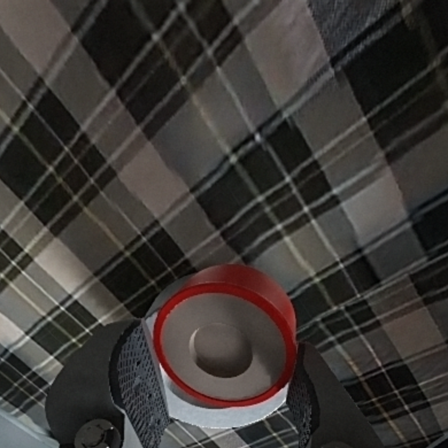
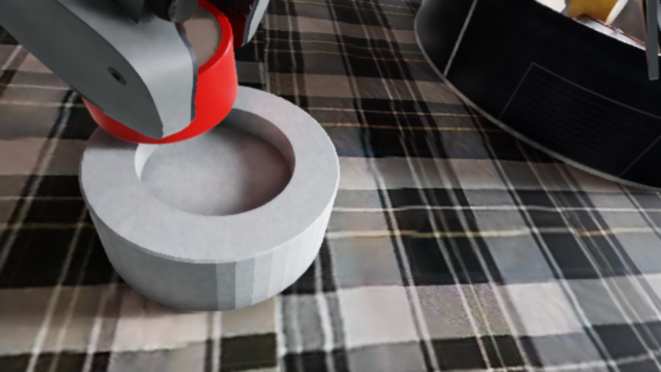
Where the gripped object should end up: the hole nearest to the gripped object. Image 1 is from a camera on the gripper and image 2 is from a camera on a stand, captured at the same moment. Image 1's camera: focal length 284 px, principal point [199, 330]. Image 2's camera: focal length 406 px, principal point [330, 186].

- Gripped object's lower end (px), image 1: [232, 321]
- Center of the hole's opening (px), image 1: [210, 371]
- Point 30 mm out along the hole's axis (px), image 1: [203, 417]
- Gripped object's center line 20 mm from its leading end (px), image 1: [222, 346]
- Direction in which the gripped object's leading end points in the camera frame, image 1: [0.28, -0.48, 0.83]
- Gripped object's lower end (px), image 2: [166, 92]
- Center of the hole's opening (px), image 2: [218, 154]
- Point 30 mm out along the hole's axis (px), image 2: [216, 80]
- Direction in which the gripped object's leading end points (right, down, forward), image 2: [-0.08, 0.57, 0.82]
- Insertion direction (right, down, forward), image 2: [-0.18, 0.66, 0.73]
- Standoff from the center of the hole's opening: 4.4 mm
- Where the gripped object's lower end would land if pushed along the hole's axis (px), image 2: [168, 102]
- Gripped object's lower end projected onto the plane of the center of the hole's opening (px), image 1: [232, 317]
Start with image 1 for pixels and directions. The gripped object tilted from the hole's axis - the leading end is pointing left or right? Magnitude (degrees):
Right, 9.3°
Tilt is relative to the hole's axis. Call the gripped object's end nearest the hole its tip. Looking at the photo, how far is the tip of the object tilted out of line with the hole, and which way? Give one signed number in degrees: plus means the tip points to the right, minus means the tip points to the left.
9.3°
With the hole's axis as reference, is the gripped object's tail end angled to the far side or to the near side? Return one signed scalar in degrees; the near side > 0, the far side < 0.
0.3
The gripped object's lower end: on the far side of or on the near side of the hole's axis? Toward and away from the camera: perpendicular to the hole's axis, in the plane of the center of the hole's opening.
Near side
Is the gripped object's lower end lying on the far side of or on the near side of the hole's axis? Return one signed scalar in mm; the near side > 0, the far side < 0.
32.6
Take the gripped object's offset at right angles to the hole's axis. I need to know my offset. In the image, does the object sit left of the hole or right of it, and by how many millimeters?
Right of it, 7.5 mm
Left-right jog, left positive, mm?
7.5 mm
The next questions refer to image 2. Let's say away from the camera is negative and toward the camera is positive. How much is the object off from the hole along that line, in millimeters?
-29.6 mm
